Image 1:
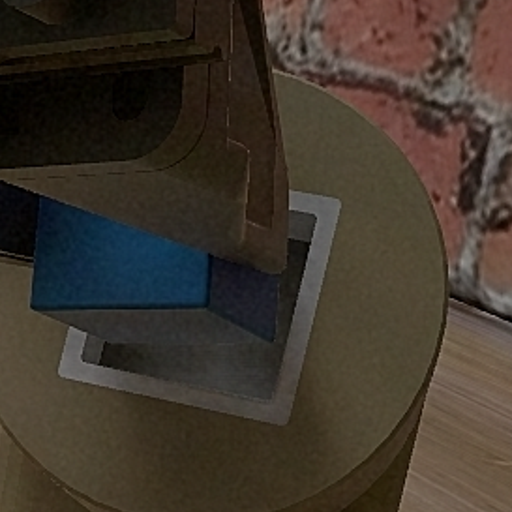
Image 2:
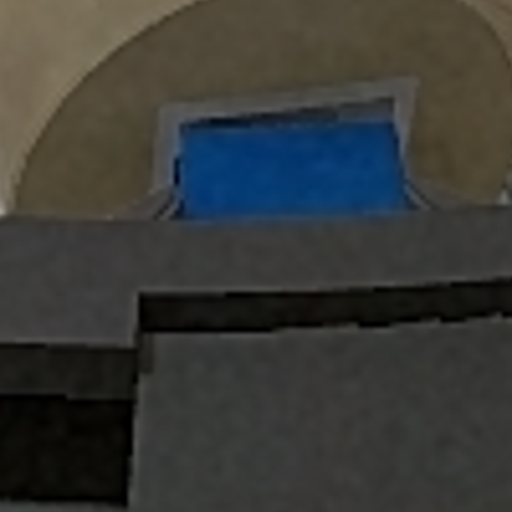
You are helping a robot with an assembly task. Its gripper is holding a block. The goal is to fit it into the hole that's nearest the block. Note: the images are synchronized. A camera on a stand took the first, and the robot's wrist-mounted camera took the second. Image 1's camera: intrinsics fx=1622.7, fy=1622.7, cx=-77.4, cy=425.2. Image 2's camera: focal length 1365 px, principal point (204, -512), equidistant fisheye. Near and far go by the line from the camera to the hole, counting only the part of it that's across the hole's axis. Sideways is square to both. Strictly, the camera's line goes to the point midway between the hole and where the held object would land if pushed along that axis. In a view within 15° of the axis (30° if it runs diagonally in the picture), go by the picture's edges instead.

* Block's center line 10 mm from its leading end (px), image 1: (169, 240)

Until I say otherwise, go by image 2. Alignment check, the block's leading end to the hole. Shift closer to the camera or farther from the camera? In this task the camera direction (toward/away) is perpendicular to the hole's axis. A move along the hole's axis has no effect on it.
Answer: Farther

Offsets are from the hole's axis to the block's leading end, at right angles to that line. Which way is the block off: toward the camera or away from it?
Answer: Toward the camera, 3.3 mm.

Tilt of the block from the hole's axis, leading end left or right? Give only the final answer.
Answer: Right

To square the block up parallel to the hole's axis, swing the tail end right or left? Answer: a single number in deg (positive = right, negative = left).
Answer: 18
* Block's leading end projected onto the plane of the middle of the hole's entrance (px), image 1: (199, 265)
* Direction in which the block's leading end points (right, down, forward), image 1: [0.53, 0.14, 0.84]
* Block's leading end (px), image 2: (290, 198)
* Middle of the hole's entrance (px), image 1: (197, 288)
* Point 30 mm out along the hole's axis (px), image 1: (179, 229)

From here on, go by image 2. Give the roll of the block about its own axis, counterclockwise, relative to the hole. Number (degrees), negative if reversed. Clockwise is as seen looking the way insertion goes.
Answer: 9

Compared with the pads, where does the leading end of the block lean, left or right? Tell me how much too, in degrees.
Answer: Unclear from this view: probably between 7° left and 39° right. I'd look again from closer, or from another side.
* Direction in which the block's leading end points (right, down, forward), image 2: [0.01, -0.23, 0.97]
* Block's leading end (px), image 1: (197, 256)
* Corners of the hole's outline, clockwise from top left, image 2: (180, 121), (396, 95), (365, 261), (162, 291)
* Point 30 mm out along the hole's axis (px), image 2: (370, 353)
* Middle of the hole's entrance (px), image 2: (278, 197)
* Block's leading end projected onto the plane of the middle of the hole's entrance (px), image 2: (277, 177)
